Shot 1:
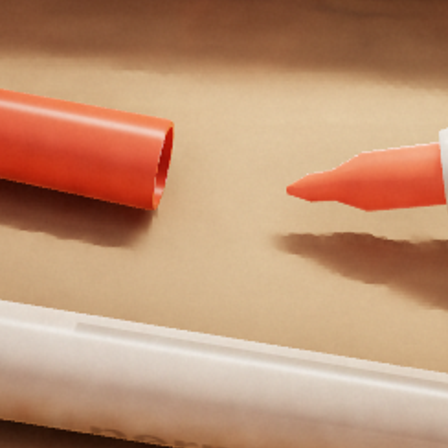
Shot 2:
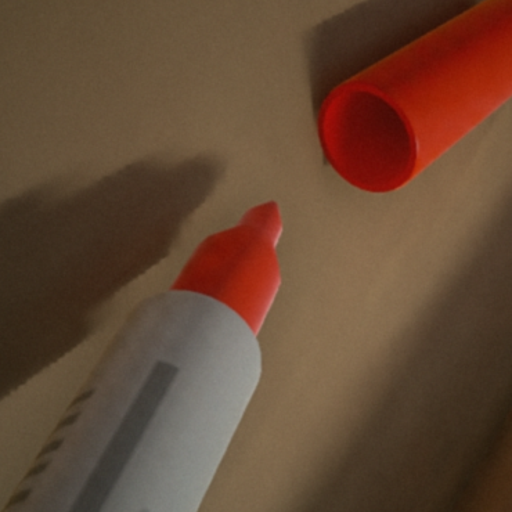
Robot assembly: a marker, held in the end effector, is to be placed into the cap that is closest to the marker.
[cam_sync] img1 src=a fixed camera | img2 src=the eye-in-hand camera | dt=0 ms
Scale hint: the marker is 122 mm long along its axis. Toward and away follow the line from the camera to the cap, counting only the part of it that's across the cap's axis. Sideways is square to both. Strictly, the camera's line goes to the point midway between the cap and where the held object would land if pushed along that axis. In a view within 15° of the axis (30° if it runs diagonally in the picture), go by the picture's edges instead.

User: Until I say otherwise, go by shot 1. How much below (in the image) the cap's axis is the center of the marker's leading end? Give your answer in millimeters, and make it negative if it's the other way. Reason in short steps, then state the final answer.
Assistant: Leading end at [286, 190], cap at [163, 165]
Gap along the axis ≈ 16.0 mm
Pushed straight in, it lands at [163, 166]
Its miss has a component of 0.4 px toward the bottom of the picture
Scale that way ≈ 7.9 px/mm
Offset = 0.4 / 7.9 = 0.1 mm
Answer: 0.1

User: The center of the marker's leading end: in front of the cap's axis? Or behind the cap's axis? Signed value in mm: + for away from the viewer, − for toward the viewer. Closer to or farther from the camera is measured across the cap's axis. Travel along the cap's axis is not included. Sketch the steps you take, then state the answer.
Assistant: Shot 1: leading end at [286, 190], cap at [163, 165]
Shot 2: leading end at [272, 205], cap at [366, 139]
Let g be the gap along the axis, d the offset away from shot 1's camera, and s the offset downward in shot 1
s ≈ 0.1 mm
In shot 1 it looks 15.9 mm out along the axis: 0.99 g + 0.13 d = 15.9
In shot 2 it looks 10.2 mm out along the axis: 0.62 g + 0.73 d + 0.27 s = 10.2
Solving: g = 16.0 mm, d = 0.3 mm
Answer: 0.3

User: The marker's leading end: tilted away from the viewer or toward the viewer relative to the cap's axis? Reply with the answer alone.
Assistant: Away
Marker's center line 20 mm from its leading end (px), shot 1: [443, 173]
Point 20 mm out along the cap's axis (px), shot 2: [248, 221]
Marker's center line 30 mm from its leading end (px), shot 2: [146, 431]
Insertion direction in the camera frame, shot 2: [0.47, -0.46, 0.75]
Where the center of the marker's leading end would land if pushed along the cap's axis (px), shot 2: [364, 141]
